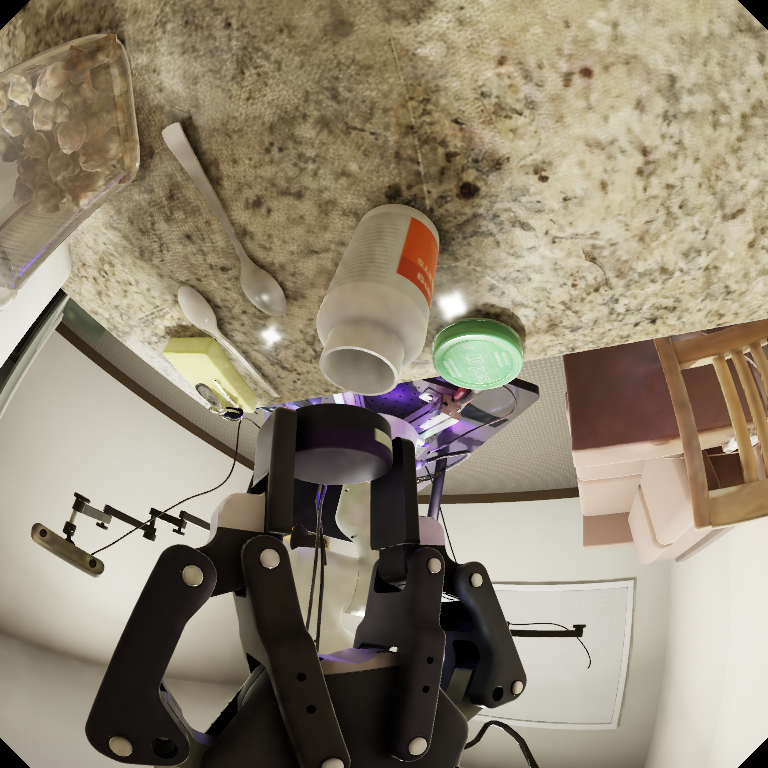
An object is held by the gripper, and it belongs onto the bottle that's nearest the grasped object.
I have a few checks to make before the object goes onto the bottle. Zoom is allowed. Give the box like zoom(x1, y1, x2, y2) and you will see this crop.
zoom(220, 220, 470, 470)
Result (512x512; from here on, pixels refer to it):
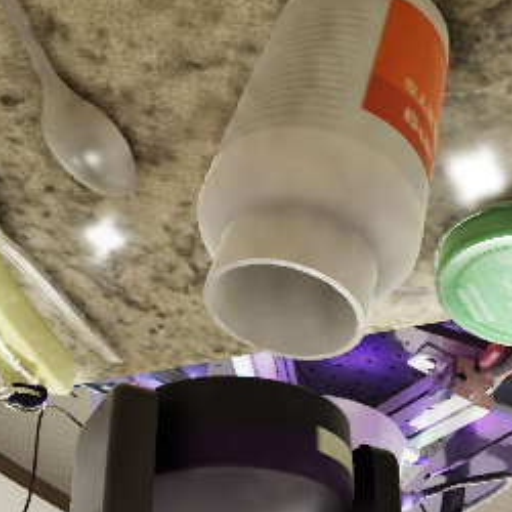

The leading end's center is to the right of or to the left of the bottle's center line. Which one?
Left

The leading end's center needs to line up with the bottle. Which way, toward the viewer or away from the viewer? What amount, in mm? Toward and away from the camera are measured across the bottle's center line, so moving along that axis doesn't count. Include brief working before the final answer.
Leading end at (235, 431), bottle at (283, 313)
Gap along the axis ≈ 31.4 mm
Pushed straight on, it lands at (276, 289)
Its miss has a component of 20.9 px toward the viewer
Scale that way ≈ 2.86 px/mm
Offset = 20.9 / 2.86 = 7.3 mm
So: 7.3 mm away

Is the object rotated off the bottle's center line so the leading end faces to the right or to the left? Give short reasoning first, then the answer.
Leading end at (235, 431)
10 mm back along its center line: (233, 485)
If it were straight, that would be at (220, 483)
The difference has a component of 13.4 px to the right
At about 5.97 px/mm, that's 13.4 / 5.97 = 2.2 mm
Its back end leans asin(2.2 / 10) = 13° that way, so its leading end points to the left
So: Left
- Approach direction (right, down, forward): [0.19, -0.81, 0.55]
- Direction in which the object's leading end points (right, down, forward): [-0.04, -0.84, 0.55]
